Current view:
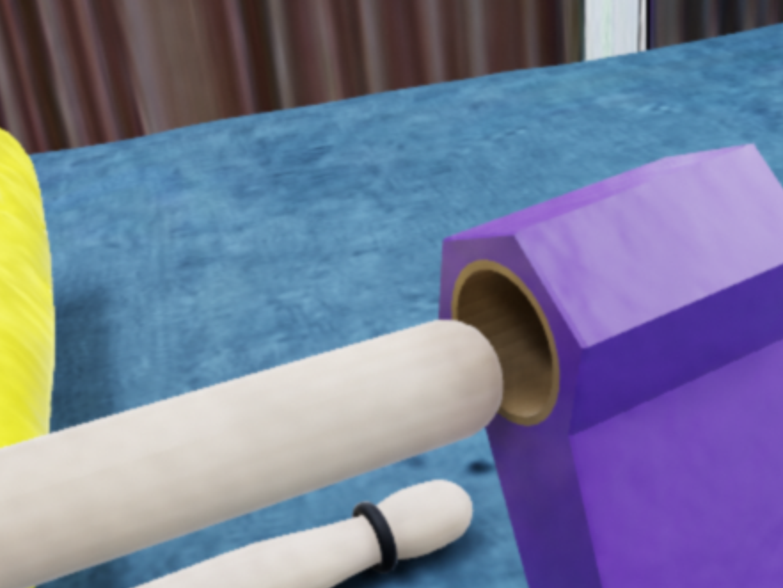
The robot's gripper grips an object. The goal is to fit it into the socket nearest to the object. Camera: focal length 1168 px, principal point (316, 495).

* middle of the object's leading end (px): (483, 369)
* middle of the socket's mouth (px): (502, 344)
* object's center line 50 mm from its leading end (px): (109, 487)
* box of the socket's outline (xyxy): [457, 269, 552, 416]
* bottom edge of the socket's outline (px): (531, 415)
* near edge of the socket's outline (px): (543, 326)
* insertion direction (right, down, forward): [0.86, -0.38, 0.35]
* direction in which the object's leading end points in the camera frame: [0.87, -0.30, 0.40]
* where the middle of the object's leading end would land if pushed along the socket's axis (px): (494, 364)
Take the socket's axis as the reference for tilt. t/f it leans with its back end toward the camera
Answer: true
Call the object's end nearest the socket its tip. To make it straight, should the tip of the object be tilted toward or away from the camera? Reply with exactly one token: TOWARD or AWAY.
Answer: TOWARD
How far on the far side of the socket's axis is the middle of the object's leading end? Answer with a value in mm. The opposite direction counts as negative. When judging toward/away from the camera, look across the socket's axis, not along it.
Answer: 3.7
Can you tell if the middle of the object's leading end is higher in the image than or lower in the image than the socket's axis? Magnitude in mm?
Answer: lower, 1.9 mm
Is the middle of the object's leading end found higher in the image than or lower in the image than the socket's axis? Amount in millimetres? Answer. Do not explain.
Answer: lower, 1.9 mm
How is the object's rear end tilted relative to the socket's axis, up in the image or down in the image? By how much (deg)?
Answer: up, 5 degrees
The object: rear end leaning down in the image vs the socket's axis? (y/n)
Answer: no
